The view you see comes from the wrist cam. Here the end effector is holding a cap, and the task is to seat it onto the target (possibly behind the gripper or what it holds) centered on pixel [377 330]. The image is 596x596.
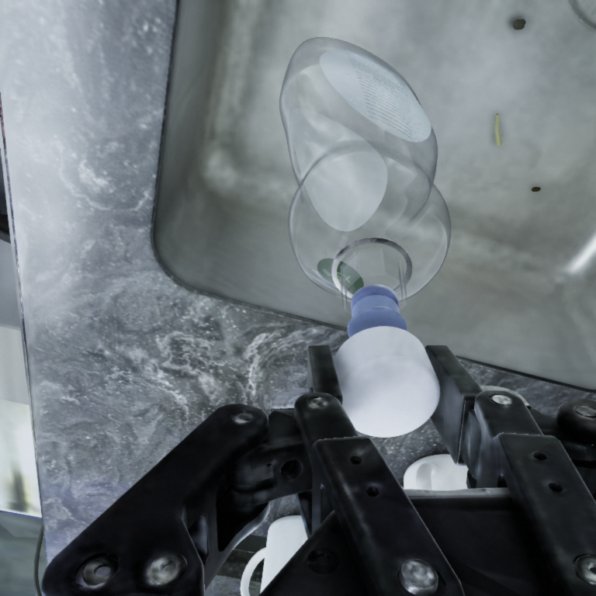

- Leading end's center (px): (379, 366)
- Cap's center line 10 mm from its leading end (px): (385, 385)
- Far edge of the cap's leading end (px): (384, 403)
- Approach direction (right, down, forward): [0.06, -0.66, 0.75]
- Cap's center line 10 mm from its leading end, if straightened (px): (381, 390)
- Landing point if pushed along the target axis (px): (377, 338)
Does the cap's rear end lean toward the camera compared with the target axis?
Yes
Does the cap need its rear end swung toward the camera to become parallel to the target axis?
No
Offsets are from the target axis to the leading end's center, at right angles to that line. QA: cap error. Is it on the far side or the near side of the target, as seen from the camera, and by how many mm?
Far side, 4.0 mm
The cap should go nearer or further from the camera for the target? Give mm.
Nearer, 4.0 mm.
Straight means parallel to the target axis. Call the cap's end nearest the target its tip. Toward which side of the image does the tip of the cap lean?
Left
